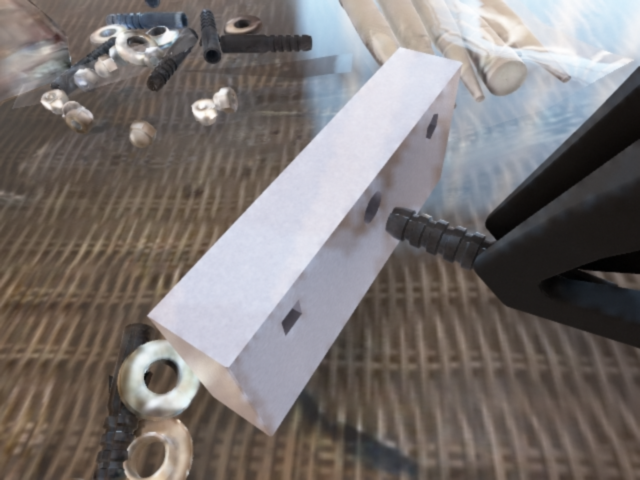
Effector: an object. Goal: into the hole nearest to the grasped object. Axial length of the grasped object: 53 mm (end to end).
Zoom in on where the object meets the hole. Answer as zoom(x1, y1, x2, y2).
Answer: zoom(350, 120, 560, 330)
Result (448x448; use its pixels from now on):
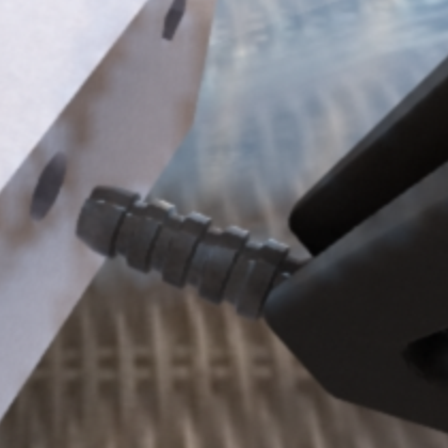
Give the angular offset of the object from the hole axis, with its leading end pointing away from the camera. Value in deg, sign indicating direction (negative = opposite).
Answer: 0
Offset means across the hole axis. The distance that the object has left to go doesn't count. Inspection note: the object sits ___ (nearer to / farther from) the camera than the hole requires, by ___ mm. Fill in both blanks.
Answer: Nearer to, 4.5 mm
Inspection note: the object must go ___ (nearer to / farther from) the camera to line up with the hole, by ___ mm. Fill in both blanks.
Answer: Farther from, 4.5 mm
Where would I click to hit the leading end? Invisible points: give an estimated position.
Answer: (86, 211)
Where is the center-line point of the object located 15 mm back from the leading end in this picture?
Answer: (200, 256)
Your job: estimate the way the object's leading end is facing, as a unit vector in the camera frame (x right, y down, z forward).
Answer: [-0.84, -0.38, 0.39]
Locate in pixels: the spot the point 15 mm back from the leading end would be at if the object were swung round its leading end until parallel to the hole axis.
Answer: (200, 257)
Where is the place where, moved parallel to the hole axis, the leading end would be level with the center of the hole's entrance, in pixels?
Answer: (35, 190)
